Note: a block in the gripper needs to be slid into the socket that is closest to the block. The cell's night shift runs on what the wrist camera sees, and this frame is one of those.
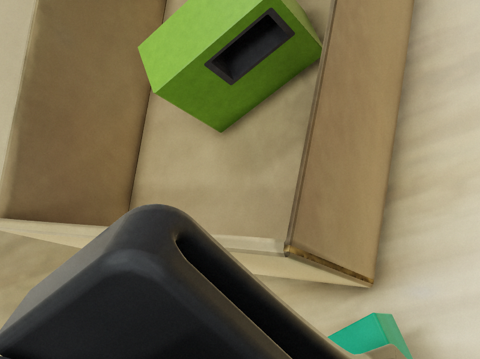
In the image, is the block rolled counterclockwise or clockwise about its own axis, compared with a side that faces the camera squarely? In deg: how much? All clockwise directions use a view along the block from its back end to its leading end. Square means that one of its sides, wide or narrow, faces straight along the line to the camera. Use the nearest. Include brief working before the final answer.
Across its leading end, its midline runs from (313, 348) to (383, 312)
Square to the camera, that would run from (307, 347) to (386, 314)
So it's rolled about 24° counterclockwise
Answer: Counterclockwise, 24°
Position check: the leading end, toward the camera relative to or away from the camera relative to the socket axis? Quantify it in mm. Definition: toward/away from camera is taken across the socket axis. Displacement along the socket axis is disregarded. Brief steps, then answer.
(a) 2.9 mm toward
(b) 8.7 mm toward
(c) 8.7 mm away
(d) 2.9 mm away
Leading end at (347, 331), socket at (249, 49)
Gap along the axis ≈ 120.3 mm
Pushed straight in, it lands at (233, 62)
Its miss has a component of 5.3 px away from the camera
Scale that way ≈ 1.82 px/mm
Offset = 5.3 / 1.82 = 2.9 mm
Answer: d
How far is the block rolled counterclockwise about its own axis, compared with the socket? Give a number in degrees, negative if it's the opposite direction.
4
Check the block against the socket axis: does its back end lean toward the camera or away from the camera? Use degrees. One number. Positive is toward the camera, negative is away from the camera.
-1
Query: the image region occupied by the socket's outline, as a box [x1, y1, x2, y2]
[210, 13, 288, 80]
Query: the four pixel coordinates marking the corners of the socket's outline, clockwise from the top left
(210, 62), (267, 13), (288, 36), (234, 80)
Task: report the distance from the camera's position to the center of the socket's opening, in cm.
22.5 cm
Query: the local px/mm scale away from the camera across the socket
1.8
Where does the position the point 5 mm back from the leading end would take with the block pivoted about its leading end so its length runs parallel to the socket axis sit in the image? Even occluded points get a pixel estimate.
(353, 345)
